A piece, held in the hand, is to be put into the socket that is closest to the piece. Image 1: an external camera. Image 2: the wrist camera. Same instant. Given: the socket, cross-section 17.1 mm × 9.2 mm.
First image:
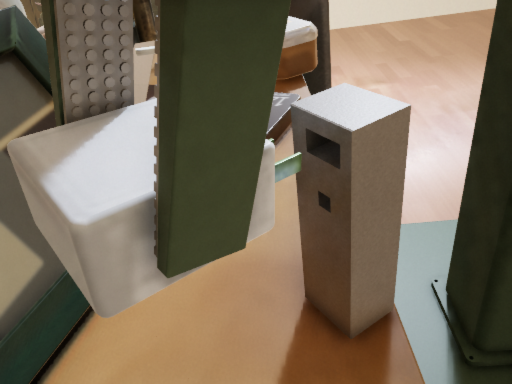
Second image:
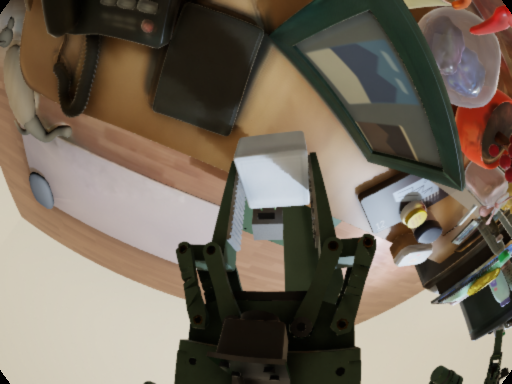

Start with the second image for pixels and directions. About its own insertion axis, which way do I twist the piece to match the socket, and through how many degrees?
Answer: Counterclockwise, through 3 degrees.
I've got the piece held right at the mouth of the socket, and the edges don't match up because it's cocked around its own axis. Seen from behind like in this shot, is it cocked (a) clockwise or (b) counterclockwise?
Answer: a
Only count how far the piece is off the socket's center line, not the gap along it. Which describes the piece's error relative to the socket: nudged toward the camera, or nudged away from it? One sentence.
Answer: It's nudged toward the camera.
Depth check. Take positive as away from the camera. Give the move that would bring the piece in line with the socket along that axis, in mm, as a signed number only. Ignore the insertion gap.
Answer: +1.8
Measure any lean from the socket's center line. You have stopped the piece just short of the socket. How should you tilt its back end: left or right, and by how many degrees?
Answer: Right, 7°
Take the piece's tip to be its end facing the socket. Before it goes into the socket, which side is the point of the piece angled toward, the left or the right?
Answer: It's angled toward the right.
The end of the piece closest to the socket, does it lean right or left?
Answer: It leans right.
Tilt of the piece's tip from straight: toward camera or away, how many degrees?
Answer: Away, 4°
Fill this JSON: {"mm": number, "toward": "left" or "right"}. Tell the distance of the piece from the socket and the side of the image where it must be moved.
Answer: {"mm": 2.9, "toward": "left"}
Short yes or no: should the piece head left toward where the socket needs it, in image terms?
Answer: Yes
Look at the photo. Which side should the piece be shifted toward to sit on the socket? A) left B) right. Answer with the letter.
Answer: A
